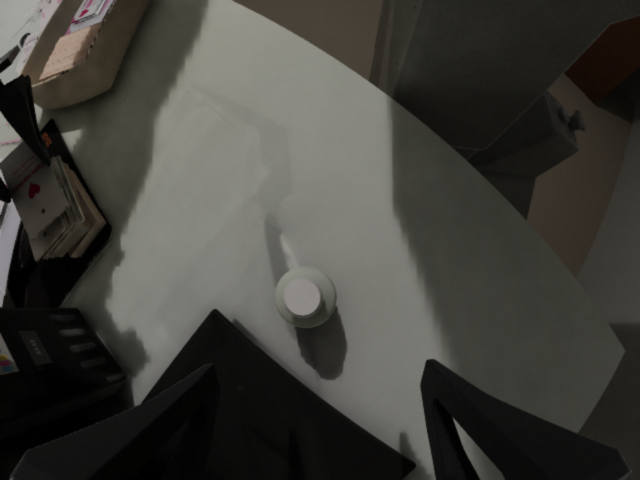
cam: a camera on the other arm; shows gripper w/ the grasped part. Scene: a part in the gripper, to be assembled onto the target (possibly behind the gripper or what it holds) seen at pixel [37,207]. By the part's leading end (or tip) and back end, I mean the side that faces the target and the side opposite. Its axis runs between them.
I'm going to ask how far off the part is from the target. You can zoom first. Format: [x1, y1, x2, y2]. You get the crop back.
[0, 80, 270, 350]
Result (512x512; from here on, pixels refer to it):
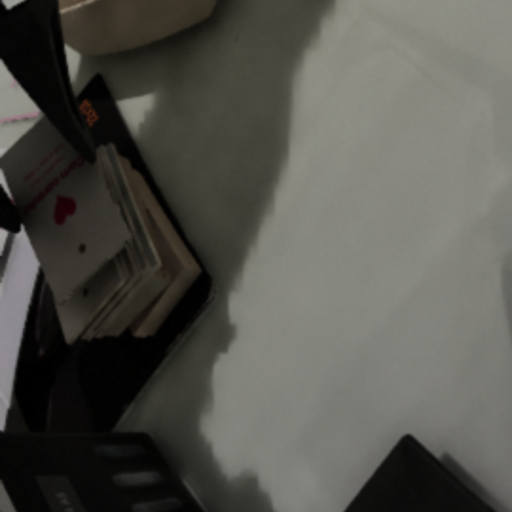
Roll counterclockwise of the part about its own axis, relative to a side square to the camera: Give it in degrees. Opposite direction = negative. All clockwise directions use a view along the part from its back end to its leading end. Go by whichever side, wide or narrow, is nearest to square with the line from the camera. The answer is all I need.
-29
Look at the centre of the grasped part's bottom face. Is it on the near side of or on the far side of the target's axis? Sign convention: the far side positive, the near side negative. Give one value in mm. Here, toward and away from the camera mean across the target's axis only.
-7.8
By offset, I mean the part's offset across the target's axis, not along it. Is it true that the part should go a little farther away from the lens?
Yes
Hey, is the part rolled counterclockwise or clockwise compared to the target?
counterclockwise
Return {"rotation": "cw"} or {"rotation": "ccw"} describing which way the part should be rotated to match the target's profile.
{"rotation": "cw"}
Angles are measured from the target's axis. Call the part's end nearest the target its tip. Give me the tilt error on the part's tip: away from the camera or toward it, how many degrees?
Away from the camera, 18°
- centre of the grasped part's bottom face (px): [60, 197]
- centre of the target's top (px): [70, 241]
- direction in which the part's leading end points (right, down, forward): [-0.31, 0.12, 0.94]
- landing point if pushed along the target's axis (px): [90, 210]
